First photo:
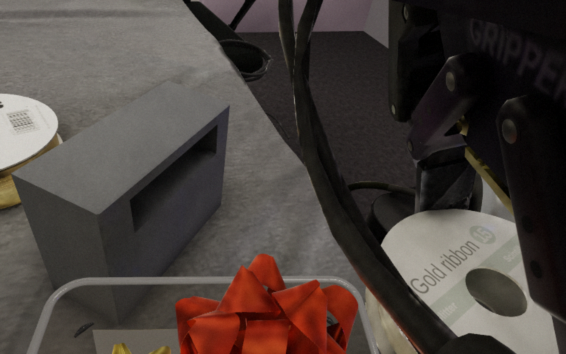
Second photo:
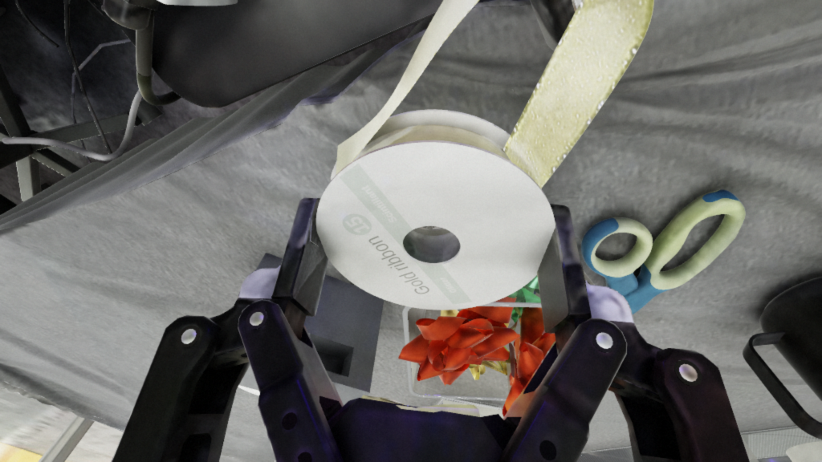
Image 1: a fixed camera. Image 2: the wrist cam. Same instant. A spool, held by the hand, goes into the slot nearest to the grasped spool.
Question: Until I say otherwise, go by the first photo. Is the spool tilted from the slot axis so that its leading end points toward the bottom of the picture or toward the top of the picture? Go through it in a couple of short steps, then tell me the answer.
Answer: Leading end at [370, 280]
50 mm back along its center line: [509, 311]
If it were straight, that would be at [506, 340]
The difference has a component of 27.8 px toward the top of the picture
At about 2.84 px/mm, that's 27.8 / 2.84 = 9.8 mm
Its back end leans asin(9.8 / 50) = 11° that way, so its leading end points toward the bottom of the picture
=> down

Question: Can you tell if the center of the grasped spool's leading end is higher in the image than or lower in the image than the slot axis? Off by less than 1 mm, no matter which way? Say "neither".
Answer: lower

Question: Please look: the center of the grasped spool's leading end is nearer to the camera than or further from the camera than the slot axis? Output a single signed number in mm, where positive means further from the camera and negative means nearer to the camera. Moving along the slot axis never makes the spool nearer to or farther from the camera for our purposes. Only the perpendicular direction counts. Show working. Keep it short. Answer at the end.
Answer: The first photo: leading end at [370, 280], slot at [180, 173]
The second photo: leading end at [401, 286], slot at [301, 346]
Let g be the gap along the axis, d the offset away from the first photo's camera, and s the offset downward in the first photo
s ≈ 9.7 mm
In the first photo it looks 79.5 mm out along the axis: 0.9 g + 0.43 d - 0.01 s = 79.5
In the second photo it looks 25.9 mm across the axis (right is positive): -0.8 d + 0.6 s = 25.9
Solving: g = 100.4 mm, d = -25.1 mm
=> -25.1

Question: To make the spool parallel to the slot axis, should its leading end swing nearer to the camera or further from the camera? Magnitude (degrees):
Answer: 3 degrees further
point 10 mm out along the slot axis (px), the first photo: [197, 180]
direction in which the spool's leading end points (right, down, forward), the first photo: [-0.97, -0.19, 0.11]
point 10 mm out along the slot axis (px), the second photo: [305, 338]
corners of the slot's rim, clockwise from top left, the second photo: [253, 314], [354, 347], [348, 377], [238, 344]
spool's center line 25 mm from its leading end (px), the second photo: [418, 253]
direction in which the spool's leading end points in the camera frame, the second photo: [-0.29, 0.67, 0.69]
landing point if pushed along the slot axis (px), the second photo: [331, 374]
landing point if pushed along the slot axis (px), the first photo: [147, 182]

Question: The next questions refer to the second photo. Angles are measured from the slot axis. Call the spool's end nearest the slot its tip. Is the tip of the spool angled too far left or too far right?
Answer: Too far right

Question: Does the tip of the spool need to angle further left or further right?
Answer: Further left

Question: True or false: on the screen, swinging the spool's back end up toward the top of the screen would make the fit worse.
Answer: False

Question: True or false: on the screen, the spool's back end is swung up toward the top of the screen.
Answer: False
